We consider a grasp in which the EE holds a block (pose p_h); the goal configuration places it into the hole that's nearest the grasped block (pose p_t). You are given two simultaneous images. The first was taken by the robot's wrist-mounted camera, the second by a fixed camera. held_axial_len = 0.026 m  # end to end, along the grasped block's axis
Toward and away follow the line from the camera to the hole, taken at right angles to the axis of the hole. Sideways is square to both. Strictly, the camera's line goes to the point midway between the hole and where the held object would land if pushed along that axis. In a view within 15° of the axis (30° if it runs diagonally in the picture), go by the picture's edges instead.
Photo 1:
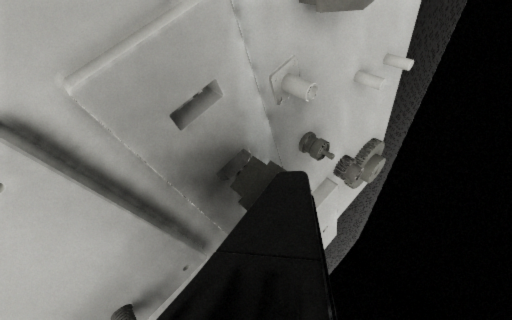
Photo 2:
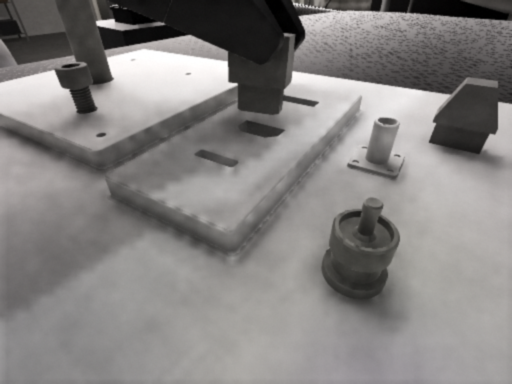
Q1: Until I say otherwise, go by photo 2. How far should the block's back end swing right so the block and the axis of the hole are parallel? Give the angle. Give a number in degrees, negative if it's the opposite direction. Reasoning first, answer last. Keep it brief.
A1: Leading end at (259, 109)
10 mm back along its center line: (260, 82)
If it were straight, that would be at (259, 83)
The difference has a component of 1.4 px right
At about 2.72 px/mm, that's 1.4 / 2.72 = 0.5 mm
Its back end leans asin(0.5 / 10) = 3° that way, so its leading end points left
=> -3
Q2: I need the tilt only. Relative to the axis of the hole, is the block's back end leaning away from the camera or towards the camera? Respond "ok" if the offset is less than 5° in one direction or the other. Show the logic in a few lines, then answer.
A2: Leading end at (259, 109)
10 mm back along its center line: (260, 82)
If it were straight, that would be at (259, 83)
The difference has a component of 0.5 px away from the camera
At about 0.83 px/mm, that's 0.5 / 0.83 = 0.6 mm
Its back end leans asin(0.6 / 10) = 3° that way, so its leading end points towards the camera
=> ok
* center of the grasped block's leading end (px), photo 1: (246, 174)
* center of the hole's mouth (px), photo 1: (235, 165)
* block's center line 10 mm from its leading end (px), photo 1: (261, 186)
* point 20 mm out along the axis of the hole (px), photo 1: (265, 190)
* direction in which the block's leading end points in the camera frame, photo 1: [-0.65, -0.44, 0.62]
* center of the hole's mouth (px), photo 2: (259, 129)
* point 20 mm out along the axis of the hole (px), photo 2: (259, 77)
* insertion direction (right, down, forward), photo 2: [0.01, 0.80, 0.60]
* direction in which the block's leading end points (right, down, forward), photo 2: [-0.04, 0.84, 0.55]
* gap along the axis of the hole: 7.9 mm
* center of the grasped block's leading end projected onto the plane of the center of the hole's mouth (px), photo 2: (259, 128)
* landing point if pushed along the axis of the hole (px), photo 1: (234, 165)
